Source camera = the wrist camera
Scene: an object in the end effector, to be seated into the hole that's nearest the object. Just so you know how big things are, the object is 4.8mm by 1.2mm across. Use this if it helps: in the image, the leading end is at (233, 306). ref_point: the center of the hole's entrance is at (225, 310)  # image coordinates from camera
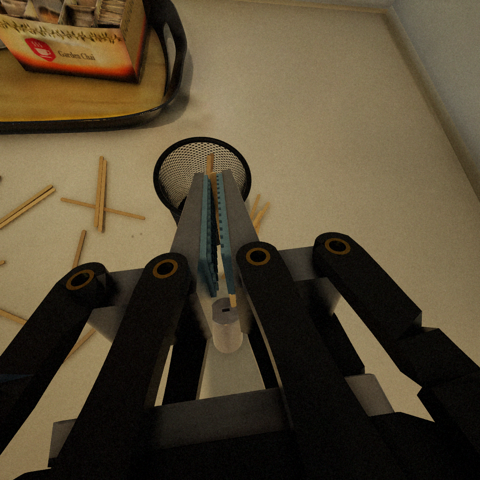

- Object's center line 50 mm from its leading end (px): (226, 260)
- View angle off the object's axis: 38°
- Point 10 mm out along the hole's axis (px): (225, 302)
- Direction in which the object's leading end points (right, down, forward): [0.08, 0.82, 0.56]
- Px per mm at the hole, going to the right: 1.1
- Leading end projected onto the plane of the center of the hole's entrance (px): (234, 316)
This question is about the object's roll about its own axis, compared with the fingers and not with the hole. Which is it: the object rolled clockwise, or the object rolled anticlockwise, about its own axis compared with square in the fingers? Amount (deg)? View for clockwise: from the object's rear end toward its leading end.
Can't tell exactly from this view: somewhere between 11° clockwise and 40° anticlockwise. A closer look or another angle would help.
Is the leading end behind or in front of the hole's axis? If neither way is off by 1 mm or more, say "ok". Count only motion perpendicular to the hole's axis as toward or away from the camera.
In front
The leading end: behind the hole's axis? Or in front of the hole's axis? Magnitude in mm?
In front, 7.0 mm
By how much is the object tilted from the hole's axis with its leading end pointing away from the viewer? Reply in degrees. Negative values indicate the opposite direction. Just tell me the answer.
1
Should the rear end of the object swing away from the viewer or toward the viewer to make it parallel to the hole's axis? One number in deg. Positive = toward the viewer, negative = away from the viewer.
-1
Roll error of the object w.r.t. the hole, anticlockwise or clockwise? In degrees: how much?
Hard to tell from this view: somewhere between 40° clockwise and 12° anticlockwise. A closer look or another angle would help.
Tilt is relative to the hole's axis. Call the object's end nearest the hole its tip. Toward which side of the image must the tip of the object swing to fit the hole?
Left
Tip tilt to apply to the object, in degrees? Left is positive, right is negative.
+4°
